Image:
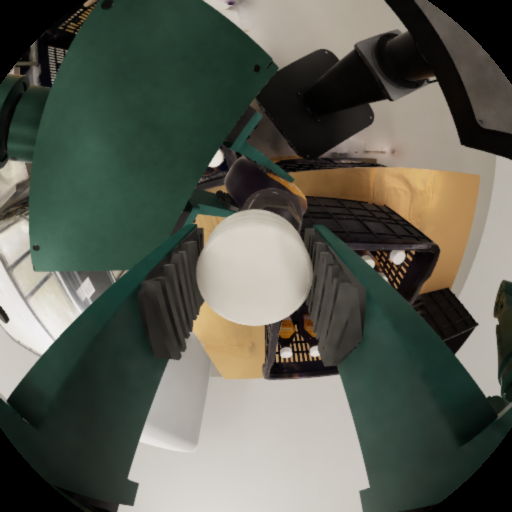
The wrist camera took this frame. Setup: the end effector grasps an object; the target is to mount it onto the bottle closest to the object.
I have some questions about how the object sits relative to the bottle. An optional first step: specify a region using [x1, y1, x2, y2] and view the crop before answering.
[150, 130, 360, 340]
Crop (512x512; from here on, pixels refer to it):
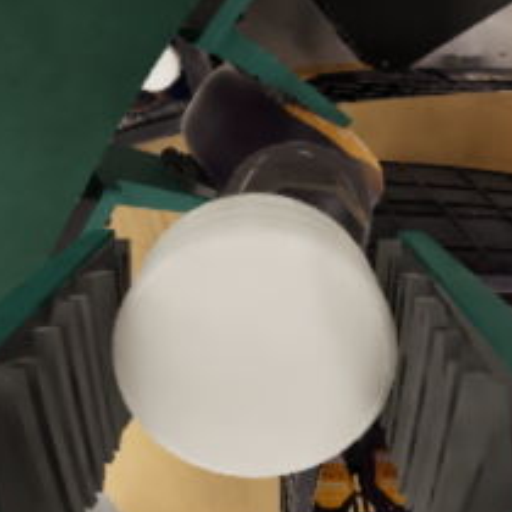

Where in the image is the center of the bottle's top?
(302, 246)

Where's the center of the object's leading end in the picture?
(255, 310)

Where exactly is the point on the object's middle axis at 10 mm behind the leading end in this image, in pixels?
(255, 339)

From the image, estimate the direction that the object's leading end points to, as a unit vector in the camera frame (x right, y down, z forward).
[0.00, -0.40, 0.92]

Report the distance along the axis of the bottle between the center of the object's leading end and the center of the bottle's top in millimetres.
36.1 mm

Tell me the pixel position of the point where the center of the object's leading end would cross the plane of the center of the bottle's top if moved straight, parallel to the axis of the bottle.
(258, 223)

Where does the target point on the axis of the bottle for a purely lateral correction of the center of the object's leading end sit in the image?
(316, 338)

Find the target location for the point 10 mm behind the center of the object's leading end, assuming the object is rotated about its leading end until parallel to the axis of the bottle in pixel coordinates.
(254, 347)

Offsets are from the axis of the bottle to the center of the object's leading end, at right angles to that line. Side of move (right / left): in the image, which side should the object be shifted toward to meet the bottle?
Right

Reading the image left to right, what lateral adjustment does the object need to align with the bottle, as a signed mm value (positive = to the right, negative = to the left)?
+9.2 mm

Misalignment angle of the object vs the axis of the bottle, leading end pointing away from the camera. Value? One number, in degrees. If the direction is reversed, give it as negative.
7

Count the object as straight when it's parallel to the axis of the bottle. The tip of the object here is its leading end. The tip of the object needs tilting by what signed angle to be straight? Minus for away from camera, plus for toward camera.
+7°

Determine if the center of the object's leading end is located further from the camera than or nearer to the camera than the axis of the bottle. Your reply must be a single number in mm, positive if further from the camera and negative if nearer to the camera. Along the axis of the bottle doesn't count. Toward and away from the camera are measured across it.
-6.1

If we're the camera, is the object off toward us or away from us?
toward us
